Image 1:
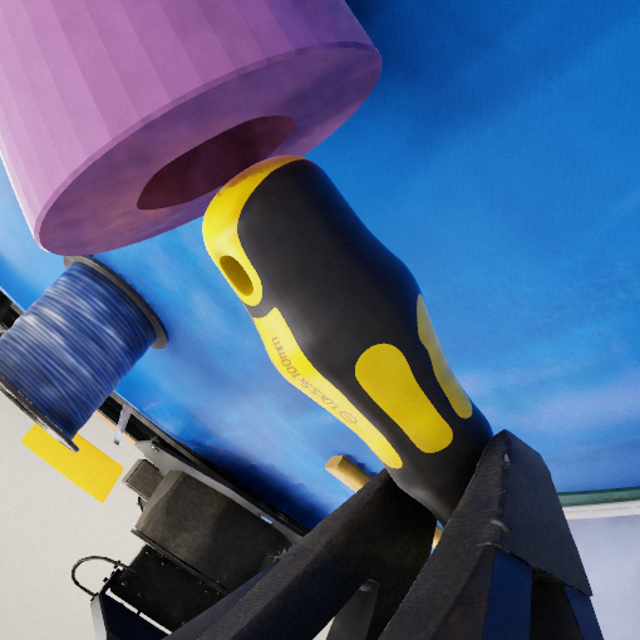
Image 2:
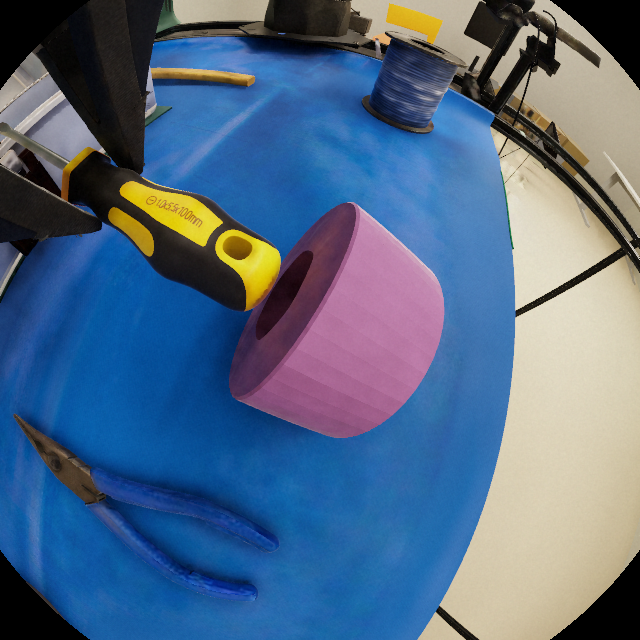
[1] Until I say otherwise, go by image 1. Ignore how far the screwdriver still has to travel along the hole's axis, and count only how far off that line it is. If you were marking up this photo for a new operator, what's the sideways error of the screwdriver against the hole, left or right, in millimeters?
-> Right, 2.8 mm
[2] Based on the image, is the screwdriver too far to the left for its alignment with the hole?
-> No
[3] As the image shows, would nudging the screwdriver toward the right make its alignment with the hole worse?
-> Yes
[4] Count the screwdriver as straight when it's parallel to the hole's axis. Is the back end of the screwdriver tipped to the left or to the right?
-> right
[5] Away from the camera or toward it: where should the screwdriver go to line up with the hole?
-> Toward it
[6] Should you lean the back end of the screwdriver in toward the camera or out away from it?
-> toward
